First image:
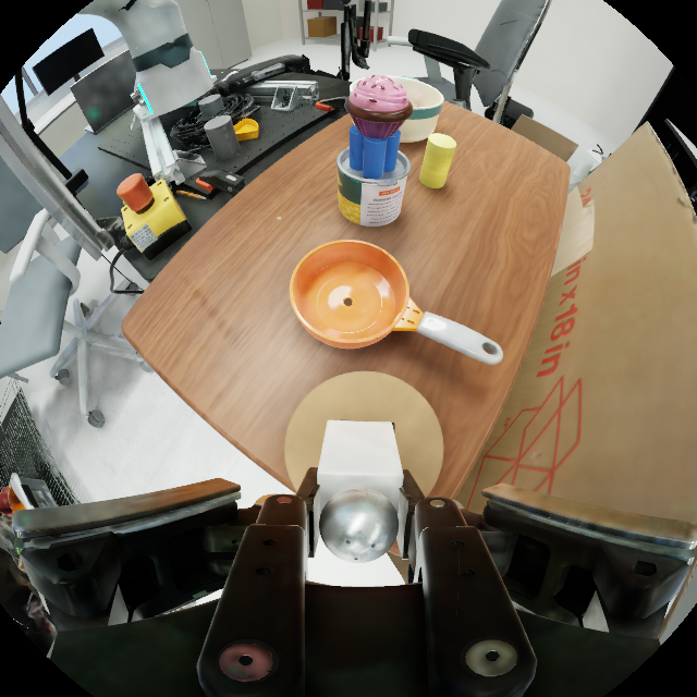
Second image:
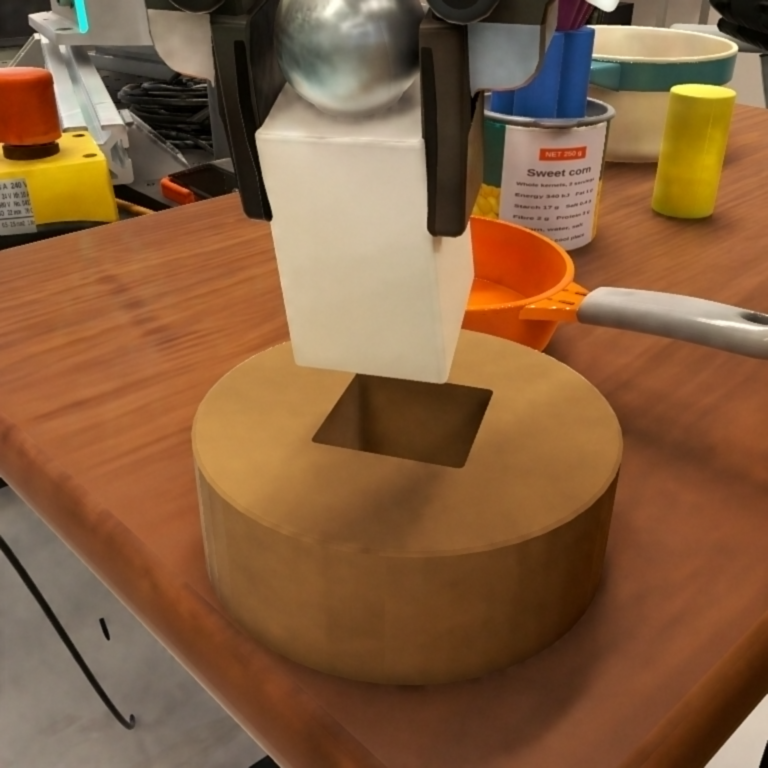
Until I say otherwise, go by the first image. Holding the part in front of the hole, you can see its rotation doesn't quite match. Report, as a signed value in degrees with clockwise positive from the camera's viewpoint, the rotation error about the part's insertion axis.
-2 degrees
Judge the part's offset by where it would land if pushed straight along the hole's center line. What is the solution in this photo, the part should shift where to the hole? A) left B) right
B
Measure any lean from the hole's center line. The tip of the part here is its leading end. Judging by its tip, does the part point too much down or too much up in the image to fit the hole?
up
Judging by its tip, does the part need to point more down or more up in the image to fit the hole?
down
